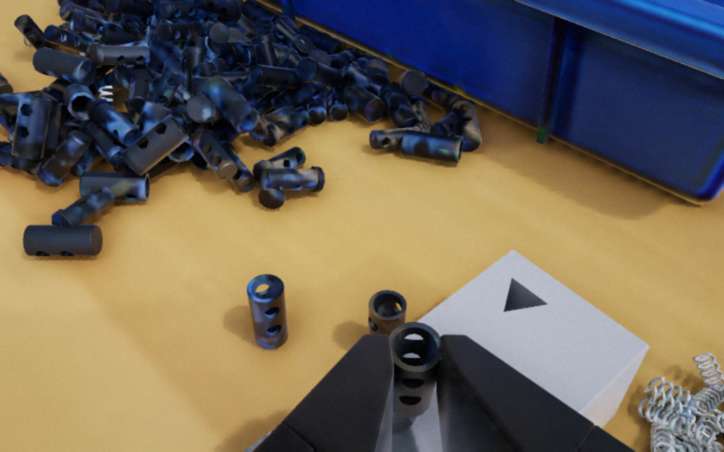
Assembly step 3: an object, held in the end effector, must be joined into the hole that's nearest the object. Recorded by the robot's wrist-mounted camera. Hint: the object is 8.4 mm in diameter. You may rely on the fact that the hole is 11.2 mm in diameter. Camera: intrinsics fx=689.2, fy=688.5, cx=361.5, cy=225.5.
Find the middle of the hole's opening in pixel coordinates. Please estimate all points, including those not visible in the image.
(387, 405)
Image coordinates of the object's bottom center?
(407, 395)
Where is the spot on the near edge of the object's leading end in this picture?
(406, 418)
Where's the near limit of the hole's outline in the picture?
(385, 434)
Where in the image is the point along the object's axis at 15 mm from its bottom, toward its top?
(413, 355)
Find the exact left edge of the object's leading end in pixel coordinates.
(383, 392)
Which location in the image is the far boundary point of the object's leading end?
(409, 372)
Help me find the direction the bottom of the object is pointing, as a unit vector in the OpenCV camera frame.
[-0.01, 0.61, 0.80]
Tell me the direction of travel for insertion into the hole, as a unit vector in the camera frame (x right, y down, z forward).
[0.00, 0.71, 0.71]
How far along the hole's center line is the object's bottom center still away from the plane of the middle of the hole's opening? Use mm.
7.4 mm
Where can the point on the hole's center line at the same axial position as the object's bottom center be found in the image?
(388, 383)
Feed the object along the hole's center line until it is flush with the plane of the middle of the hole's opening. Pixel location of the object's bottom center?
(405, 416)
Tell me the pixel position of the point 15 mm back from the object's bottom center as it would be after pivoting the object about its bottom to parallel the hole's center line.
(412, 344)
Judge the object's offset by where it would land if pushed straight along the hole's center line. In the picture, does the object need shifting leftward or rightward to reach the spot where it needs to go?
It needs shifting leftward.
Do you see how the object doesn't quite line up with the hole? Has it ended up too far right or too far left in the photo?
It's ended up too far right.
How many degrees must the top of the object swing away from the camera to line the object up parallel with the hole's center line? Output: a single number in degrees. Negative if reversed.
7
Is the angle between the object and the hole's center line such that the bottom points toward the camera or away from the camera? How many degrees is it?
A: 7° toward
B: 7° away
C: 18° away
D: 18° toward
B
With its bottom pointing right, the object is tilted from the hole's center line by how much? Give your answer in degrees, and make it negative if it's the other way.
-1
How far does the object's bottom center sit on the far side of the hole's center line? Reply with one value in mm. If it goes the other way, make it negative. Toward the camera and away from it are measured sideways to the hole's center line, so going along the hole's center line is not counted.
-2.0
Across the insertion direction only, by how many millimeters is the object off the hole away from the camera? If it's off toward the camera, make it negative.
-2.0 mm
